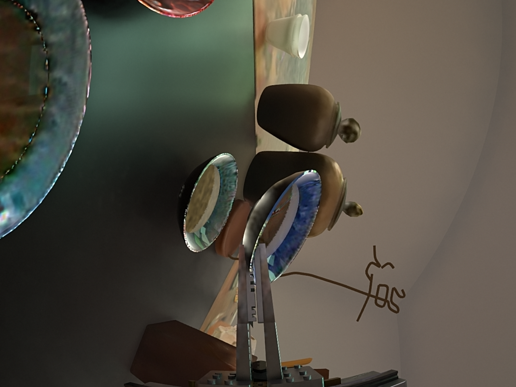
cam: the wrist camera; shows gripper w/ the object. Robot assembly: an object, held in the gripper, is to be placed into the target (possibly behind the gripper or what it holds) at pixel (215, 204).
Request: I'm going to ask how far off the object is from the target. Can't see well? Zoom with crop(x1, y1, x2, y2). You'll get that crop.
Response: crop(100, 80, 350, 330)
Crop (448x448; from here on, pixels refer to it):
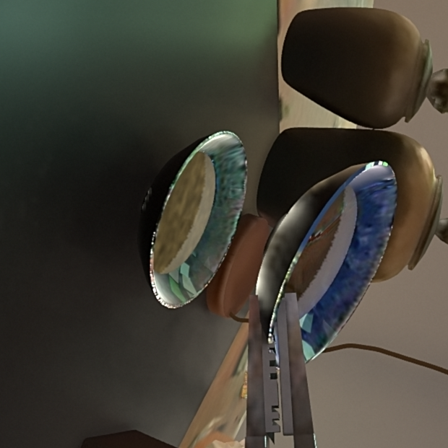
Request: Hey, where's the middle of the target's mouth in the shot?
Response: (206, 222)
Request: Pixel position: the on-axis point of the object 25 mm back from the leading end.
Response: (339, 269)
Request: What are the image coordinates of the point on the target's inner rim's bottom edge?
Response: (177, 304)
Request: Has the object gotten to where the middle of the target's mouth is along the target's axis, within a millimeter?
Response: no
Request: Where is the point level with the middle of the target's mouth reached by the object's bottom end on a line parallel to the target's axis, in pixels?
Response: (196, 210)
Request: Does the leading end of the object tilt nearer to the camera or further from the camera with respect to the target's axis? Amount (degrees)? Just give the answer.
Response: further, 16 degrees
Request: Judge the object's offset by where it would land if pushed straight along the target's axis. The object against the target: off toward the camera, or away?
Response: toward the camera
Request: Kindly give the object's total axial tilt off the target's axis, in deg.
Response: 17 degrees
